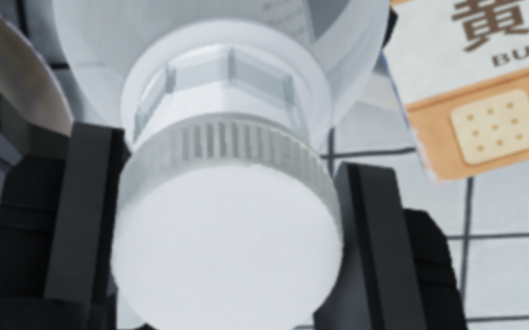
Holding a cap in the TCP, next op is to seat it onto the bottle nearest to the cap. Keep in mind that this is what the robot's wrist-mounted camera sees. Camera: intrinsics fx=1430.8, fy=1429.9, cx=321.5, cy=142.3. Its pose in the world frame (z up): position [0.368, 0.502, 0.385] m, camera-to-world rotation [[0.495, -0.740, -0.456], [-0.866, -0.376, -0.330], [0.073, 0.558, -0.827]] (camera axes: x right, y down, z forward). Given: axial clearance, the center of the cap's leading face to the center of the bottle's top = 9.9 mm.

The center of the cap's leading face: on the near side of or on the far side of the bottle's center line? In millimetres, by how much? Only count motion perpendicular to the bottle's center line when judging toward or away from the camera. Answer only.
2 mm to the far side

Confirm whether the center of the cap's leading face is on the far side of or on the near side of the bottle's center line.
far side

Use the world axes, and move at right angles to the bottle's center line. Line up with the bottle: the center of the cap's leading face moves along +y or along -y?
+y

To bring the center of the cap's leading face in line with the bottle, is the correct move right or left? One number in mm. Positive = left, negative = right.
0

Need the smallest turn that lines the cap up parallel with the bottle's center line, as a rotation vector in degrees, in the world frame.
[1, -3, 0]

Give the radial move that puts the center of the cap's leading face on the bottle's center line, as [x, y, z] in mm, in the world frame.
[1.3, 0.9, 0.0]

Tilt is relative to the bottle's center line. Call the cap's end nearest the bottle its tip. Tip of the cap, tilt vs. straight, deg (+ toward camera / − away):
-3.5°

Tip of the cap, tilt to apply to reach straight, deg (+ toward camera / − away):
3.5°
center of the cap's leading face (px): (224, 207)
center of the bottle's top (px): (222, 155)
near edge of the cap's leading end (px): (222, 110)
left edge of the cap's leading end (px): (112, 211)
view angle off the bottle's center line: 34.4 degrees
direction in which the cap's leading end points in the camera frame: [-0.09, -0.51, 0.86]
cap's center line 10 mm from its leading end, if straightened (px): (226, 254)
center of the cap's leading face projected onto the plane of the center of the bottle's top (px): (223, 164)
